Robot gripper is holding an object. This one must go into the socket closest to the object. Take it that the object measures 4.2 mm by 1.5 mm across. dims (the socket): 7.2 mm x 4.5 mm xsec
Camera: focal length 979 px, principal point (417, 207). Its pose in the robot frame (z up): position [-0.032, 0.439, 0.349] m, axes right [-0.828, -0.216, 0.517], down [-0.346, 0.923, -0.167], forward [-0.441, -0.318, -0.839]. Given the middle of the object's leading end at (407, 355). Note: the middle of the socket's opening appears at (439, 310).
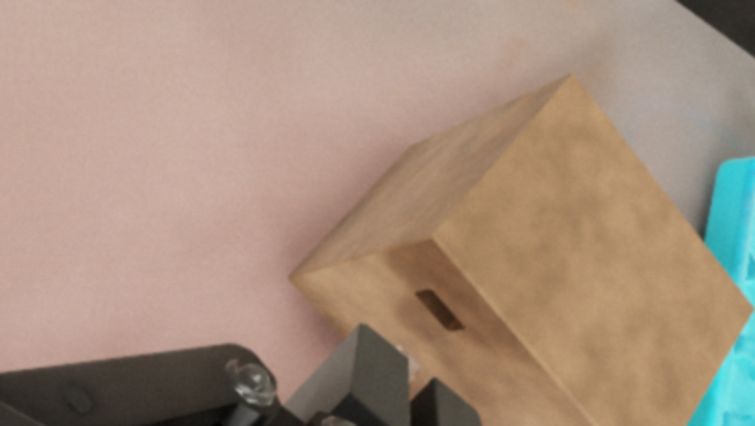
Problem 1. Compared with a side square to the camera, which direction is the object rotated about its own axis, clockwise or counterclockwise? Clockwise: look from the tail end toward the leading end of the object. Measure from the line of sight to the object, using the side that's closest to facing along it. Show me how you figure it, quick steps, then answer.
Across its leading end, its midline runs from (396, 344) to (419, 365)
Square to the camera, that would run from (393, 345) to (421, 364)
So it's rolled about 25° clockwise
Answer: clockwise

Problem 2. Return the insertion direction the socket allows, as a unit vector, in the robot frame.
[-0.47, -0.88, 0.00]

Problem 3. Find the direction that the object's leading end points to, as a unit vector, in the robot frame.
[-0.39, -0.92, -0.04]

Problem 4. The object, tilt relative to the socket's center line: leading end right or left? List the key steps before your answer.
Leading end at (407, 355)
10 mm back along its center line: (365, 420)
If it were straight, that would be at (358, 415)
The difference has a component of 8.1 px right
At about 8.4 px/mm, that's 8.1 / 8.4 = 1.0 mm
Its tail end leans asin(1.0 / 10) = 6° that way, so its leading end points left
Answer: left

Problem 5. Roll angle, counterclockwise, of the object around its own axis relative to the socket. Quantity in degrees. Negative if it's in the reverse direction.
-2

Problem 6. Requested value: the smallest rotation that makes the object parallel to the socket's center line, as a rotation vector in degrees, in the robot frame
[-2, 1, -5]
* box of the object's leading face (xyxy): [393, 343, 422, 366]
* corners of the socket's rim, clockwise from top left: (413, 292), (431, 288), (466, 329), (447, 331)
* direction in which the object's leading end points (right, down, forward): [0.50, -0.70, 0.50]
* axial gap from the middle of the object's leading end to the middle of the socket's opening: 7.5 mm
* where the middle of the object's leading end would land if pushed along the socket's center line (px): (442, 312)
